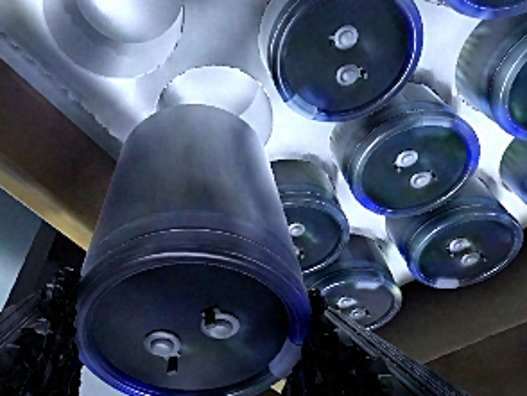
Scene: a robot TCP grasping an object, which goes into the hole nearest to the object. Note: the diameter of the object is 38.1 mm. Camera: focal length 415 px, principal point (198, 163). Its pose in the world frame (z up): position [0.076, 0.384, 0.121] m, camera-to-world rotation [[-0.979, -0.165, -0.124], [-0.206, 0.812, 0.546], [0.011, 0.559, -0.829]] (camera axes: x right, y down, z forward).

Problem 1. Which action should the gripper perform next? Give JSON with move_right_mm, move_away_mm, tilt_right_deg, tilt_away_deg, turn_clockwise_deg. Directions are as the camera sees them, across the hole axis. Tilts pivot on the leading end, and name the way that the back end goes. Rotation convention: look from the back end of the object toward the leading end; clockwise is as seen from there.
{"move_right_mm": 6.2, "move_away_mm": 4.5, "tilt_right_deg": 0, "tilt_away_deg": 4, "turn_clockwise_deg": 0}
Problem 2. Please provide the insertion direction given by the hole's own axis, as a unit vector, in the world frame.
[0.00, 0.00, -1.00]
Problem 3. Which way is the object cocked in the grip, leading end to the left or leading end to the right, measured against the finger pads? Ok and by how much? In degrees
0°
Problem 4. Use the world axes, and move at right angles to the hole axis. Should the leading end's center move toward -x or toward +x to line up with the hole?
-x
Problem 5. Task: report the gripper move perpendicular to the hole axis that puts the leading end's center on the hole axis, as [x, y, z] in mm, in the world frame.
[-7.1, 2.8, 0.0]
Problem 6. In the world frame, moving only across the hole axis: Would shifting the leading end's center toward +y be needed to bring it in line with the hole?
yes
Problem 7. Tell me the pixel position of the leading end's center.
(193, 171)
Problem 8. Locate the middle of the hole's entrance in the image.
(213, 123)
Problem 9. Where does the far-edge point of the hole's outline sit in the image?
(214, 172)
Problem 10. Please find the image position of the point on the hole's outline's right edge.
(273, 120)
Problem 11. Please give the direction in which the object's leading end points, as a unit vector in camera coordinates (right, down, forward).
[0.00, -0.51, 0.86]
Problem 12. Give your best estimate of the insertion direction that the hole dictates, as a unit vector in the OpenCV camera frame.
[-0.01, -0.56, 0.83]
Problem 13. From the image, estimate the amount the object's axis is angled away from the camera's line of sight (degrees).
31°
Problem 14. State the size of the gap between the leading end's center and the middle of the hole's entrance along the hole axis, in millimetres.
33.4 mm
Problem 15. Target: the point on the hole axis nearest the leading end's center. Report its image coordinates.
(218, 184)
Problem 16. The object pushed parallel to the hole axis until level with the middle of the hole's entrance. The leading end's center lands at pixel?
(193, 112)
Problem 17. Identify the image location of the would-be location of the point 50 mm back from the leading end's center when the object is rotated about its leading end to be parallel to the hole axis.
(194, 353)
